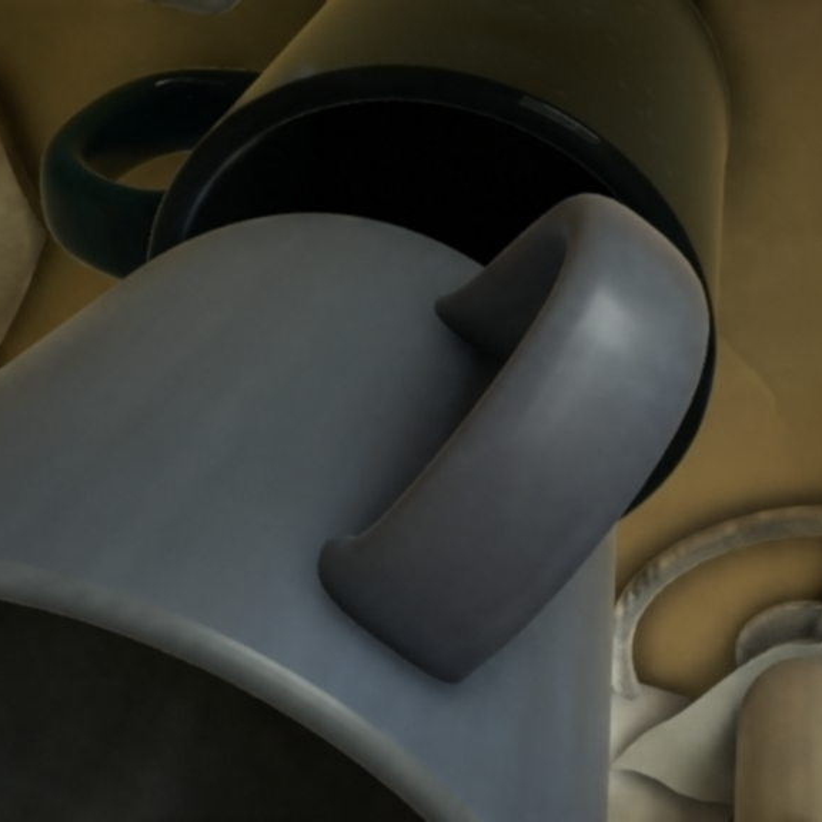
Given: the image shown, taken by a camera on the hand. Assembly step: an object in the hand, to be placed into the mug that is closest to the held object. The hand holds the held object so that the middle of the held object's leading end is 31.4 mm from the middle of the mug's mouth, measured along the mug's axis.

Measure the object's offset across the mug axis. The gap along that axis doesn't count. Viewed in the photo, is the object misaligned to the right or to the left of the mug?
Left
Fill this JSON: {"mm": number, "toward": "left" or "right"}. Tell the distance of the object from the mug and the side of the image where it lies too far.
{"mm": 4, "toward": "left"}
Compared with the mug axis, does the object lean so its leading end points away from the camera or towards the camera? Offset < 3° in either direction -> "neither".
away
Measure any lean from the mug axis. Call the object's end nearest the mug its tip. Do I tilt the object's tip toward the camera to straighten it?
Yes.
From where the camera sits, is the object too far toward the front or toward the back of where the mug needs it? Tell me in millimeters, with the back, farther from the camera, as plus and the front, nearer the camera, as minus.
-1 mm
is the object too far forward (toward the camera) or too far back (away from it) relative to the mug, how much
too far forward, 1 mm
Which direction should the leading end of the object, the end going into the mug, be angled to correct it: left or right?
left
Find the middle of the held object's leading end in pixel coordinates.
(345, 458)
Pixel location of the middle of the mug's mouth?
(415, 355)
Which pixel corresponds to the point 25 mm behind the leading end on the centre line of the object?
(291, 561)
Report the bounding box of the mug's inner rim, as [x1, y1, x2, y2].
[164, 100, 688, 550]
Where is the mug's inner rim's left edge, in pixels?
(168, 249)
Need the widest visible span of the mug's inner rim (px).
536
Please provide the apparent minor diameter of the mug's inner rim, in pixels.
433
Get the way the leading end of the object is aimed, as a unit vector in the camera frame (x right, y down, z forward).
[0.24, -0.50, 0.83]
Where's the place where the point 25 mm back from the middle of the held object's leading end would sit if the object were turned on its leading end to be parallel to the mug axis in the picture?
(292, 578)
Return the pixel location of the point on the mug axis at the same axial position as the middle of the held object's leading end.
(367, 474)
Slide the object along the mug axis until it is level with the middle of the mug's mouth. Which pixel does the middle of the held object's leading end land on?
(397, 341)
